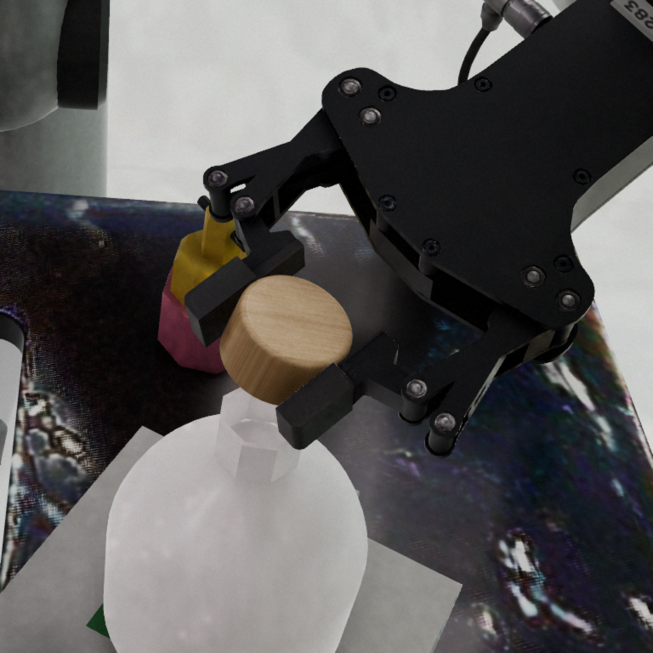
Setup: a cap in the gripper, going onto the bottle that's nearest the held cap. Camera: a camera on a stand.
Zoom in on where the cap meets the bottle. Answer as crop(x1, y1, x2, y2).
crop(130, 230, 360, 460)
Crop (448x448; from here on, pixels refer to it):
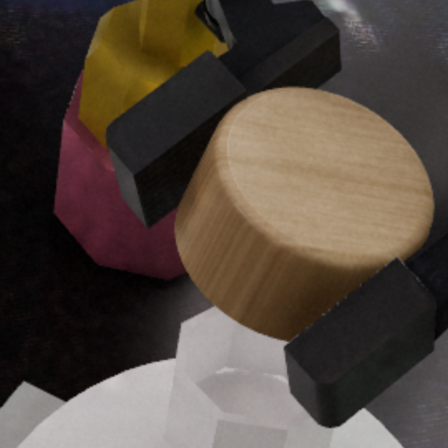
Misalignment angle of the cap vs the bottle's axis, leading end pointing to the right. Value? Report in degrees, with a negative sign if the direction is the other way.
-11.9
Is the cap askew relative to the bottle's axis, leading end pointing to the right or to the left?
left
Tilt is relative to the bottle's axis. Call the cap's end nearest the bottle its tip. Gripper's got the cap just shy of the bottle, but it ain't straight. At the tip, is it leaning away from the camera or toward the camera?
Away
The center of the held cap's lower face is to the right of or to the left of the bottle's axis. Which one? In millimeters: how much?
right, 0.1 mm
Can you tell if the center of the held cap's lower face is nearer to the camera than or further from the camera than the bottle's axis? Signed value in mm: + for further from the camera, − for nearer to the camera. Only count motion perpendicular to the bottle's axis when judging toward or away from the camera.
0.2
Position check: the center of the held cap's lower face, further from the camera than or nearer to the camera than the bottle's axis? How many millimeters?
further, 0.2 mm
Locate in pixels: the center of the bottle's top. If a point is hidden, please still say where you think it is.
(260, 361)
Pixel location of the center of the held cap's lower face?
(283, 252)
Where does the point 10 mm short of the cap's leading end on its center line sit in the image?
(309, 204)
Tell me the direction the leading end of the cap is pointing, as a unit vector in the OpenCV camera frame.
[-0.36, 0.63, 0.69]
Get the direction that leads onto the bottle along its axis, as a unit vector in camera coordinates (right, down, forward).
[-0.17, 0.71, 0.68]
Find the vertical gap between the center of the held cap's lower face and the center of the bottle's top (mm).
21.2 mm
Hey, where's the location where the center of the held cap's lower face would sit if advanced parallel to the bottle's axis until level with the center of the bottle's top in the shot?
(261, 360)
